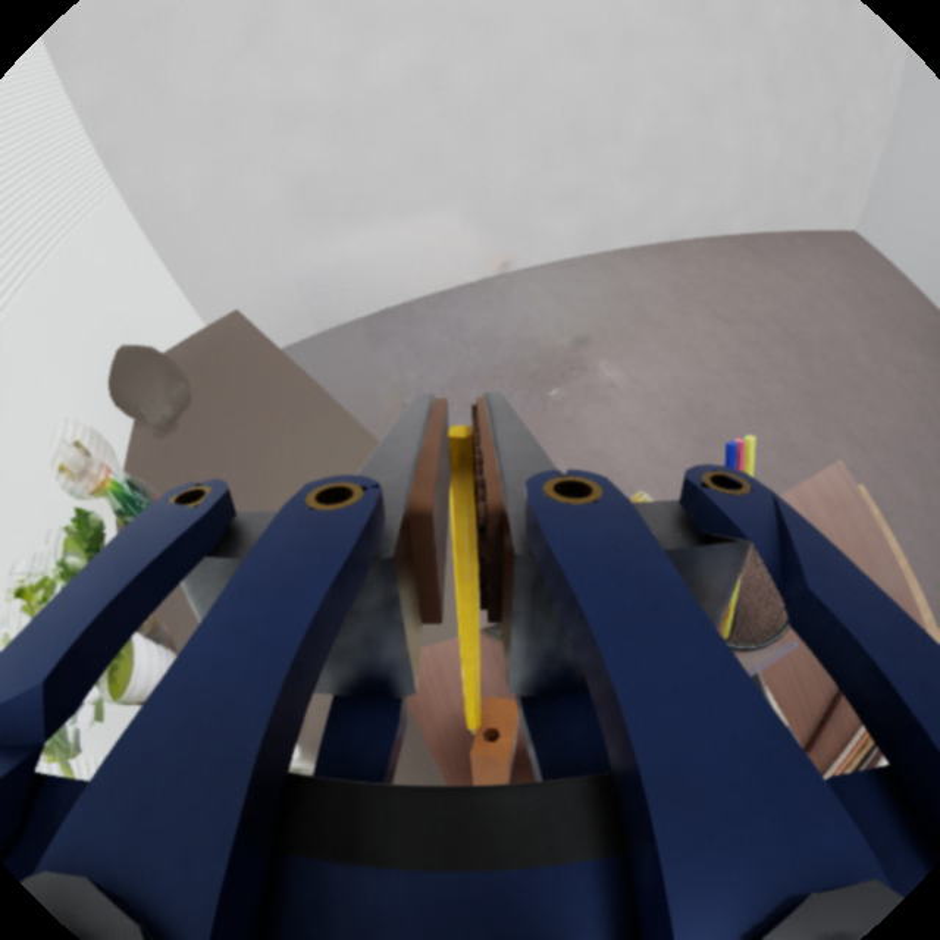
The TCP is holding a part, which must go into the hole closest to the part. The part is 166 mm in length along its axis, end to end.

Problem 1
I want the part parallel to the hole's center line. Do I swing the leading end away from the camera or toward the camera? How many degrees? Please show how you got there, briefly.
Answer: If it were straight, the part would be seen about 28° from end-on
It's seen about 24° from end-on
Its rear end leans 28 - 24 = 4° toward the camera, so its leading end points away from the camera
Final answer: 4 degrees toward
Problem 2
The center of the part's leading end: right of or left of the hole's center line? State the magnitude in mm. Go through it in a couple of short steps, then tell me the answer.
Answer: Leading end at (473, 733), hole at (491, 735)
Gap along the axis ≈ 2.1 mm
Pushed straight in, it lands at (473, 735)
Its miss has a component of 17.6 px left
Scale that way ≈ 1.96 px/mm
Offset = 17.6 / 1.96 = 9.0 mm
Final answer: 9.0 mm left
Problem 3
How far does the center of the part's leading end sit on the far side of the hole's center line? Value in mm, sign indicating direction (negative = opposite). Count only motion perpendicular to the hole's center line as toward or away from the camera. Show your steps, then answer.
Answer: Leading end at (473, 733), hole at (491, 735)
Gap along the axis ≈ 2.1 mm
Pushed straight in, it lands at (473, 735)
Its miss has a component of 0.6 px away from the camera
Scale that way ≈ 1.62 px/mm
Offset = 0.6 / 1.62 = 0.4 mm
Final answer: 0.4
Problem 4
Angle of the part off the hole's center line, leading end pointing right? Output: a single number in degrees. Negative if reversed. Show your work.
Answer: Leading end at (473, 733)
50 mm back along its center line: (471, 687)
If it were straight, that would be at (469, 680)
The difference has a component of 1.6 px right
At about 2.38 px/mm, that's 1.6 / 2.38 = 0.7 mm
Its rear end leans asin(0.7 / 50) = 1° that way, so its leading end points left
Final answer: -1
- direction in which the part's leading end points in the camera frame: [0.03, 0.86, 0.51]
